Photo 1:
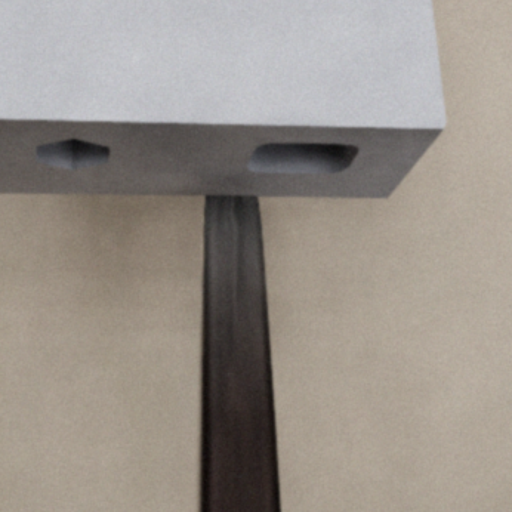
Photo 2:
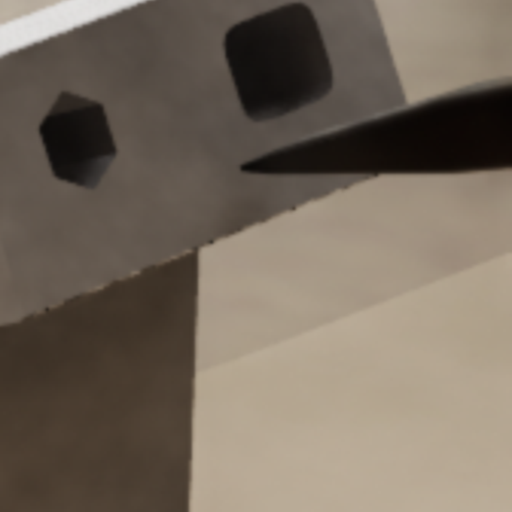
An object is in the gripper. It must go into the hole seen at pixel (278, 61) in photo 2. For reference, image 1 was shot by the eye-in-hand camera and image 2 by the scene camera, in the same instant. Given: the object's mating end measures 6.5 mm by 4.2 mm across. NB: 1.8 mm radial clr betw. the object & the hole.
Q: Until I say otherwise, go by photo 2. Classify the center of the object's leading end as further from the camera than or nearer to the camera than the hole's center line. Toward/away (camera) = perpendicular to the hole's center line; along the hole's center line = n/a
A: nearer

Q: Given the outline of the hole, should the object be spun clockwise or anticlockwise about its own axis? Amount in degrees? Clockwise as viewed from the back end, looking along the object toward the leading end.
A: clockwise, 0.9°

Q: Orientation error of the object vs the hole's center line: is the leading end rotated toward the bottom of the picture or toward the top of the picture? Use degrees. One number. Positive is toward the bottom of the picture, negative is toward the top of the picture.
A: -2.8

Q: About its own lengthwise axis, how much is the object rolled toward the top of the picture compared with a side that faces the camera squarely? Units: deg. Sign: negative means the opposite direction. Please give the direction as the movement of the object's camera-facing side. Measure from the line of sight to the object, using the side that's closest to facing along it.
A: -10.6

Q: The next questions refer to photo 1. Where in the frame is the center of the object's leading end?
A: (231, 196)

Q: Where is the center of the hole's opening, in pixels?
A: (302, 158)

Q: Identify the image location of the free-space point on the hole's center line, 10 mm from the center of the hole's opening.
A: (309, 259)

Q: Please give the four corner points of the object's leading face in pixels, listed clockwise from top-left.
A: (204, 193), (259, 195), (257, 198), (203, 197)

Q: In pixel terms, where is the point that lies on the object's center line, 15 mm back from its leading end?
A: (234, 347)

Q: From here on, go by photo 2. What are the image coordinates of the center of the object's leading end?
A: (264, 159)

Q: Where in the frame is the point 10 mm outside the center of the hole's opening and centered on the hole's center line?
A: (368, 40)

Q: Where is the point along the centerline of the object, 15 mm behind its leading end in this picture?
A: (402, 138)

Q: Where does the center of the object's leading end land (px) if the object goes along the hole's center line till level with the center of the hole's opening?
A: (250, 162)

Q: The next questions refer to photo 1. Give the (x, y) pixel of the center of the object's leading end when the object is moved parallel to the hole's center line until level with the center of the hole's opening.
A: (230, 181)
